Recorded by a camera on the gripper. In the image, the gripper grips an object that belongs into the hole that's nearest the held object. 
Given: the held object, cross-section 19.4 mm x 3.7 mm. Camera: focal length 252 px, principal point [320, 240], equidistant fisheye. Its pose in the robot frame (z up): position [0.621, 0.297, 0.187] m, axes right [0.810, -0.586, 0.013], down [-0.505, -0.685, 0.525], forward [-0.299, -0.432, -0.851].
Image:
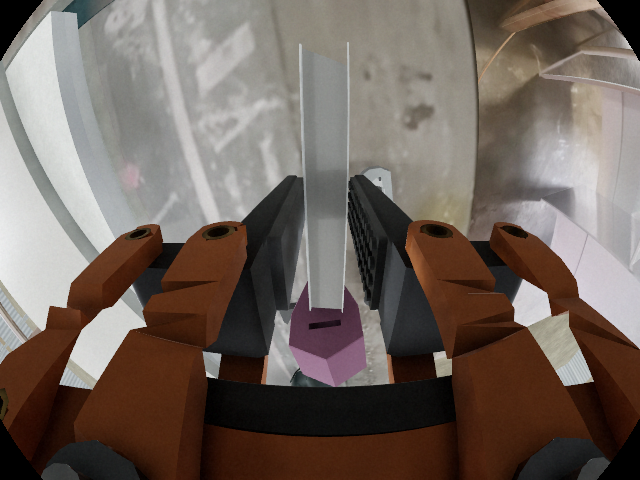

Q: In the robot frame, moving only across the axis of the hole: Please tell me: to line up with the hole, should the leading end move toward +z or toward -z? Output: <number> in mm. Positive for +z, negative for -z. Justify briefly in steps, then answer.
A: Move to the right ≈ -3.4 mm, along [0.89, -0.42, -0.17]
Move further from the camera ≈ 2.5 mm, along [-0.15, 0.07, -0.99]
z: -3.4 × -0.17 + 2.5 × -0.99 = -1.9 mm
Answer: -1.9
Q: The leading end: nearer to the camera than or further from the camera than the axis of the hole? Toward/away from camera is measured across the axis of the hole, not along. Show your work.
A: Leading end at [326, 309], hole at [324, 324]
Gap along the axis ≈ 16.1 mm
Pushed straight in, it lands at [330, 326]
Its miss has a component of 2.9 px nearer to the camera
Scale that way ≈ 1.2 px/mm
Offset = 2.9 / 1.2 = 2.4 mm
Answer: nearer
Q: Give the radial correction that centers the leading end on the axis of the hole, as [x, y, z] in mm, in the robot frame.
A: [-3.4, 1.6, -1.9]
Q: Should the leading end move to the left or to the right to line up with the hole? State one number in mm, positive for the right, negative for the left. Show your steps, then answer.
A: Leading end at [326, 309], hole at [324, 324]
Gap along the axis ≈ 16.1 mm
Pushed straight in, it lands at [330, 326]
Its miss has a component of 5.4 px to the right
Scale that way ≈ 1.58 px/mm
Offset = 5.4 / 1.58 = 3.4 mm
Answer: -3.4
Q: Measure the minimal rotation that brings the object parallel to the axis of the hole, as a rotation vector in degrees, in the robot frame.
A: [2, -1, 10]
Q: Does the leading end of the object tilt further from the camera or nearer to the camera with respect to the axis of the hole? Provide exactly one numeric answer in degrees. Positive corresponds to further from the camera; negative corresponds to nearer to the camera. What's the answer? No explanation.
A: -1
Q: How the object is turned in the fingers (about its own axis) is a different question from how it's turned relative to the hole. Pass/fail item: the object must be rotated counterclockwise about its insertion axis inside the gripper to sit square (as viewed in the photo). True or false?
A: True
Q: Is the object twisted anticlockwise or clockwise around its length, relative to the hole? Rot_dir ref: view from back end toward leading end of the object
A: clockwise
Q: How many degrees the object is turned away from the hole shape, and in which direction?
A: 7° clockwise
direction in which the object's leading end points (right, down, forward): [0.02, 0.87, 0.49]
